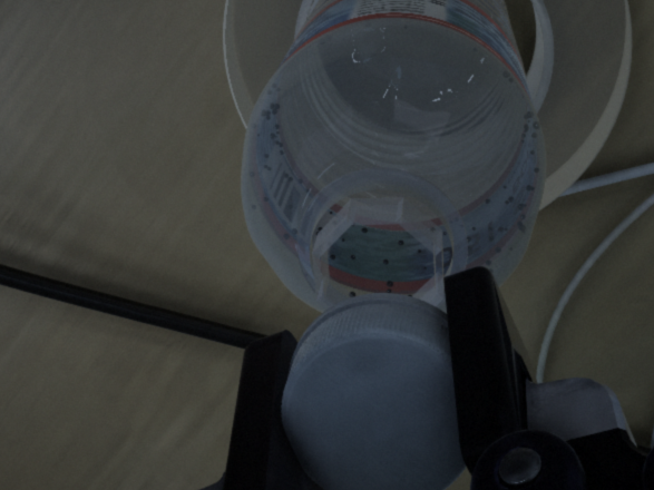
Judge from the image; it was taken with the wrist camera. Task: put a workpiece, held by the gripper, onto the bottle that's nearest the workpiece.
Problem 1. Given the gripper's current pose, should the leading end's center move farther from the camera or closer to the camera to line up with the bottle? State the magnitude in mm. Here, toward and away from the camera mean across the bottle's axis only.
closer, 4.3 mm

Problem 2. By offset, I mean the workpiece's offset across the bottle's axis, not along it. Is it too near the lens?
No
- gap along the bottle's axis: 25.7 mm
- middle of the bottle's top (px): (378, 276)
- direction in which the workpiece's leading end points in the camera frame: [0.13, -0.28, 0.95]

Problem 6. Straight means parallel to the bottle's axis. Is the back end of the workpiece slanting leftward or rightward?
It slants leftward.

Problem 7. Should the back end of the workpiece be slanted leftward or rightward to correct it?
It should be slanted rightward.
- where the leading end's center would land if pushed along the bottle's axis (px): (395, 301)
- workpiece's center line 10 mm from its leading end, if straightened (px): (382, 422)

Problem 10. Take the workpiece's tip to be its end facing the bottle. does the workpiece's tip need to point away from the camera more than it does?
no
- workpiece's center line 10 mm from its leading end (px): (380, 415)
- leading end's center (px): (386, 383)
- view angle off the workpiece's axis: 26.8 deg
